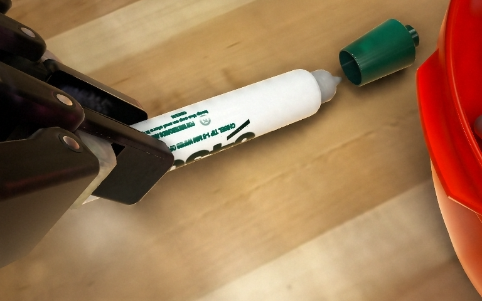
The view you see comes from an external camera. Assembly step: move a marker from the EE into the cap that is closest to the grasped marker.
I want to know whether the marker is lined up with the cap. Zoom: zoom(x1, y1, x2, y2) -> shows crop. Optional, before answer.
zoom(240, 0, 420, 180)
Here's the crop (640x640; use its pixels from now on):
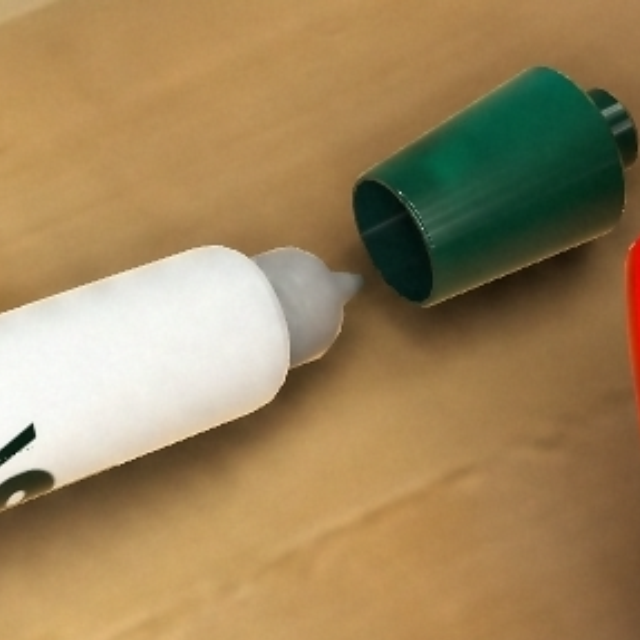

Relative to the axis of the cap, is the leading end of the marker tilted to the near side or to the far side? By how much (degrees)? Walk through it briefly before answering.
If it were straight, the marker would be seen about 68° from end-on
It's seen about 55° from end-on
Its back end leans 68 - 55 = 13° to the near side, so its leading end points to the far side
=> Far side, 13 degrees

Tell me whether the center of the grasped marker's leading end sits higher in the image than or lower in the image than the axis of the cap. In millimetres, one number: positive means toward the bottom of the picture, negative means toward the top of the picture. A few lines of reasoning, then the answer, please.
Leading end at (360, 280), cap at (393, 241)
Gap along the axis ≈ 4.5 mm
Pushed straight in, it lands at (396, 261)
Its miss has a component of 19.2 px toward the bottom of the picture
Scale that way ≈ 9.67 px/mm
Offset = 19.2 / 9.67 = 2.0 mm
=> +2.0

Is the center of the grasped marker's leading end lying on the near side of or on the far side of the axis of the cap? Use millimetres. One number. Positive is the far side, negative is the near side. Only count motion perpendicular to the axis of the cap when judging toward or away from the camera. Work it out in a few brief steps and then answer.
Leading end at (360, 280), cap at (393, 241)
Gap along the axis ≈ 4.5 mm
Pushed straight in, it lands at (396, 261)
Its miss has a component of 5.5 px to the far side
Scale that way ≈ 3.91 px/mm
Offset = 5.5 / 3.91 = 1.4 mm
=> +1.4

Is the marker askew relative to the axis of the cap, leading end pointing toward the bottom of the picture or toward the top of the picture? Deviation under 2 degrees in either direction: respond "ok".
Down

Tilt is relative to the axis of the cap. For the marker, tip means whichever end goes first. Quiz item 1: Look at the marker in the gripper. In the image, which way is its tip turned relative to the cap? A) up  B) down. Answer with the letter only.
B

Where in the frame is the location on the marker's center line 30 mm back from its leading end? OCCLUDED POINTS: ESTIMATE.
(118, 369)

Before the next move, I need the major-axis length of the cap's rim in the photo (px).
134 px

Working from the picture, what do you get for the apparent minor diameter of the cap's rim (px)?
54 px

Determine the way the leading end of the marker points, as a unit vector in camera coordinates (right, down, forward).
[0.86, -0.34, 0.39]

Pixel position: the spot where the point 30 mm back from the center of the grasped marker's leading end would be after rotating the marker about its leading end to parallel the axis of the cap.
(110, 411)
